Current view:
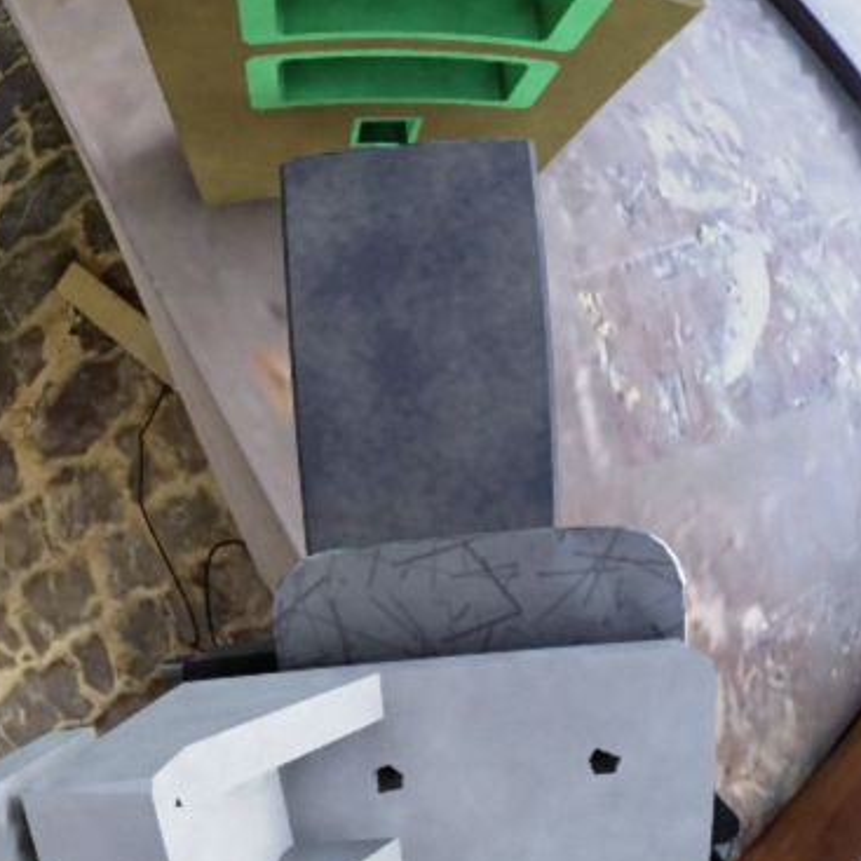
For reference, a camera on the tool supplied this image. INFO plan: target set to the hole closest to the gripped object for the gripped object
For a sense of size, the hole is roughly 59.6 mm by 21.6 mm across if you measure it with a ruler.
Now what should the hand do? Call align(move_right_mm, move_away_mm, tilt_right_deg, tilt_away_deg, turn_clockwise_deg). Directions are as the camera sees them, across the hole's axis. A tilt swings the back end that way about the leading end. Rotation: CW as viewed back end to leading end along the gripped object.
align(0.1, -0.2, 1, 0, 14)
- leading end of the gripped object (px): [408, 158]
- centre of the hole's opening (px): [401, 77]
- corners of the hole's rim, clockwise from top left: [277, 60], [531, 64], [506, 102], [278, 102]
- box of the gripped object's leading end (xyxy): [277, 135, 534, 187]
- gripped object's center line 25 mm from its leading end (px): [414, 247]
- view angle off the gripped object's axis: 64°
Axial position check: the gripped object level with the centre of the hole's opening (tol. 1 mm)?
no
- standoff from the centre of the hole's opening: 25.2 mm
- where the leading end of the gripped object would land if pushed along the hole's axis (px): [400, 78]
